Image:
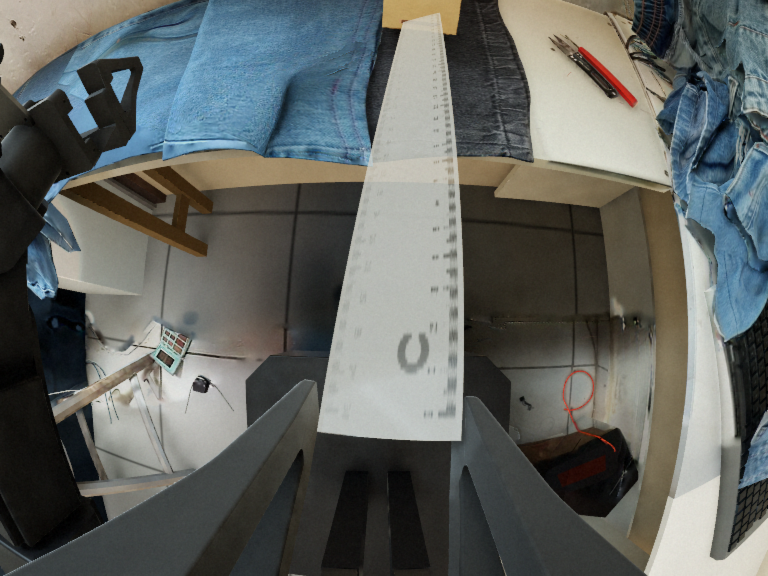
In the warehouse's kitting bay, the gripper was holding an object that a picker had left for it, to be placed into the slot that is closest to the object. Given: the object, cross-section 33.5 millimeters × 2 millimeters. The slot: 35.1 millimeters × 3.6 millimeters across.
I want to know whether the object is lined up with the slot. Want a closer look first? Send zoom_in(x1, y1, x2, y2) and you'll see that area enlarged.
zoom_in(370, 0, 470, 100)
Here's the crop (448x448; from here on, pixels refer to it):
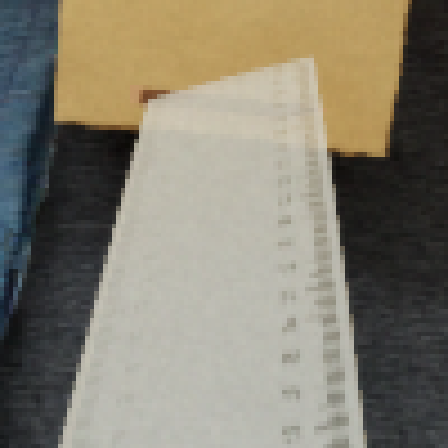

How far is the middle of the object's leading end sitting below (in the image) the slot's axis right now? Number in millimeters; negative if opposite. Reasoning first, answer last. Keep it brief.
Leading end at (231, 81), slot at (228, 104)
Gap along the axis ≈ 6.1 mm
Pushed straight in, it lands at (230, 77)
Its miss has a component of 27.3 px toward the top of the picture
Scale that way ≈ 4.49 px/mm
Offset = 27.3 / 4.49 = 6.1 mm
=> -6.1

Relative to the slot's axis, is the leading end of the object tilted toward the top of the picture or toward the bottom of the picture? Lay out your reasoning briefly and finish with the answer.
Leading end at (231, 81)
50 mm back along its center line: (227, 143)
If it were straight, that would be at (238, 119)
The difference has a component of 24.7 px toward the bottom of the picture
At about 5.37 px/mm, that's 24.7 / 5.37 = 4.6 mm
Its tail end leans asin(4.6 / 50) = 5° that way, so its leading end points toward the top of the picture
=> Up

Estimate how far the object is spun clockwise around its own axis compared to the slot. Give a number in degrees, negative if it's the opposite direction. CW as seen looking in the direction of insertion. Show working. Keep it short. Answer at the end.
Across its leading end, its midline runs from (150, 103) to (314, 60)
Matched to the slot, that would run from (145, 72) to (317, 92)
So it's rolled about 24° counterclockwise
=> -24

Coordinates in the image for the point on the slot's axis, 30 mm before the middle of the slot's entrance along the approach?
(231, 128)

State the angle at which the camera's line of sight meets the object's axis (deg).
13°

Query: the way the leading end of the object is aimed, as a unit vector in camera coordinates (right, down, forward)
[0.10, -0.86, 0.51]

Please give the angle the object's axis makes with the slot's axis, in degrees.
6°
